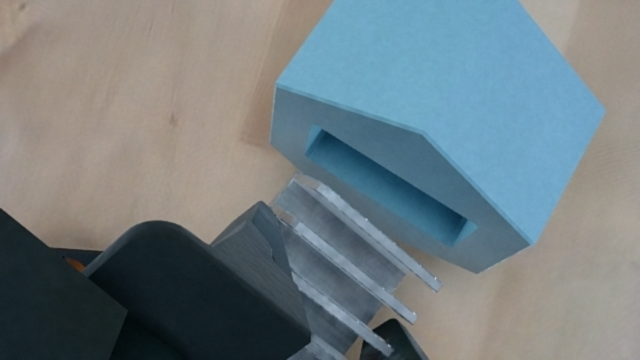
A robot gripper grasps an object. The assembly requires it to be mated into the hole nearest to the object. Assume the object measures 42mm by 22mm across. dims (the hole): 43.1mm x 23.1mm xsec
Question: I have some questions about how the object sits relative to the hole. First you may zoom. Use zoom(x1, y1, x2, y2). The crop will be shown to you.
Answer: zoom(280, 60, 580, 360)
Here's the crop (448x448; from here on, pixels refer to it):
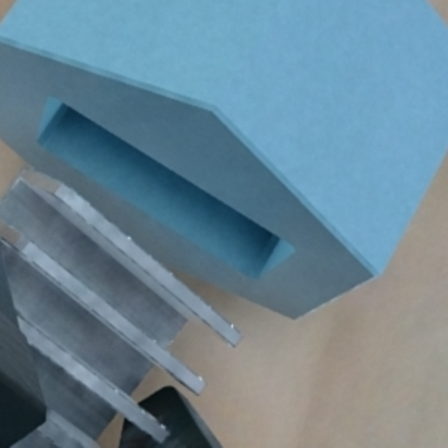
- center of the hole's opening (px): (157, 192)
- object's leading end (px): (133, 249)
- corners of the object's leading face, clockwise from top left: (21, 162), (66, 183), (248, 338), (187, 303)
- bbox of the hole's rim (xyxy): [35, 93, 298, 281]
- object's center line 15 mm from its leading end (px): (77, 321)
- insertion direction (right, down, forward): [0.53, -0.80, 0.30]
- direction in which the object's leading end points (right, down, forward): [0.62, -0.78, 0.10]
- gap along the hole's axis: 6.3 mm
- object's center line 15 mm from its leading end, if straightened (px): (86, 324)
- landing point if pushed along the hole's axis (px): (152, 218)
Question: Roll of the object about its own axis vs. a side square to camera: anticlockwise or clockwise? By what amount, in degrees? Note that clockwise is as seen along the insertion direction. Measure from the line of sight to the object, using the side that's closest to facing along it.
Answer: 27° clockwise
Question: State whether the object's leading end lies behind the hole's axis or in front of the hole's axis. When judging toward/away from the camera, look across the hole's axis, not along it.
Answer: behind
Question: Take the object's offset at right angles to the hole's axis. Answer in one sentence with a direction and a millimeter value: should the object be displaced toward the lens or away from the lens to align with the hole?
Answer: It should be displaced 12.5 mm toward the lens.
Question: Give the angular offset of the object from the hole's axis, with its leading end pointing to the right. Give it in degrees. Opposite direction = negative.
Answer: 6
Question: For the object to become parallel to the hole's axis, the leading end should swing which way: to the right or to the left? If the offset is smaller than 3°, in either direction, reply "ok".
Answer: left
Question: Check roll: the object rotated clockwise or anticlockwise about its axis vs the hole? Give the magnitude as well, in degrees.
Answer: 26° clockwise
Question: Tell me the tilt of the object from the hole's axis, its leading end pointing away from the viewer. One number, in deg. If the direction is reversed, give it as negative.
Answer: -11
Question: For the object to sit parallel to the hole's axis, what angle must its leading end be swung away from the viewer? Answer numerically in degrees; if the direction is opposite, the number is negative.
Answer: 11
